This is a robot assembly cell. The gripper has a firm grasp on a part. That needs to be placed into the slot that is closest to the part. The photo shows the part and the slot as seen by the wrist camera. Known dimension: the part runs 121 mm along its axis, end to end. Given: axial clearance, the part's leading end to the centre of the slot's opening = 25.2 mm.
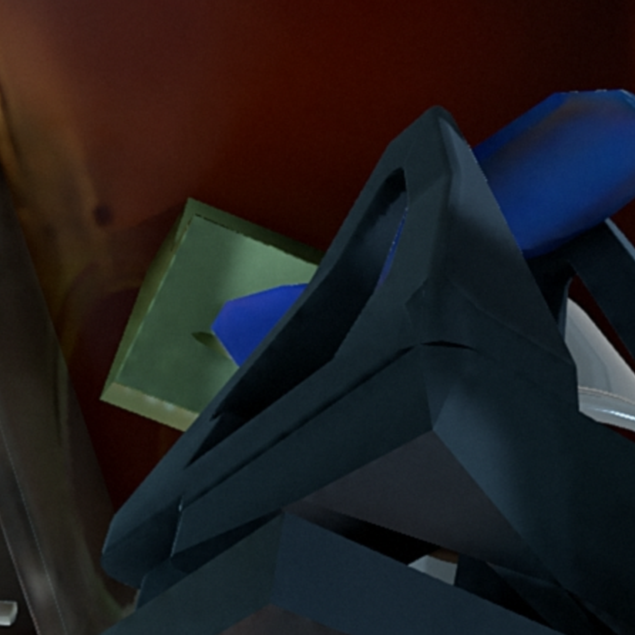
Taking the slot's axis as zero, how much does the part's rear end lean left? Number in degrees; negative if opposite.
-19
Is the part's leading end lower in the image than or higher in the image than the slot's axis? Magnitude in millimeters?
4.6 mm lower
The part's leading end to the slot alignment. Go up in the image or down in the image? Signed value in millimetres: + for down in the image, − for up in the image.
-4.6
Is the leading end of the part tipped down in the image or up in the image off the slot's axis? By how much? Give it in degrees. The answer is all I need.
12° down
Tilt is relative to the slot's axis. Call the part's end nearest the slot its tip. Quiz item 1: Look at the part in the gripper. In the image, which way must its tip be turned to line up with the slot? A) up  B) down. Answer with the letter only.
A
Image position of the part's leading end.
(246, 363)
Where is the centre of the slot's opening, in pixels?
(255, 356)
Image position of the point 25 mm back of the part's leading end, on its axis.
(307, 326)
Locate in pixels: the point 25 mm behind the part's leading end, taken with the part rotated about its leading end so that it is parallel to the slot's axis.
(270, 350)
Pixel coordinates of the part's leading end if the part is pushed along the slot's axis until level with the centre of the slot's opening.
(227, 374)
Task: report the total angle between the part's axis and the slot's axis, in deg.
23
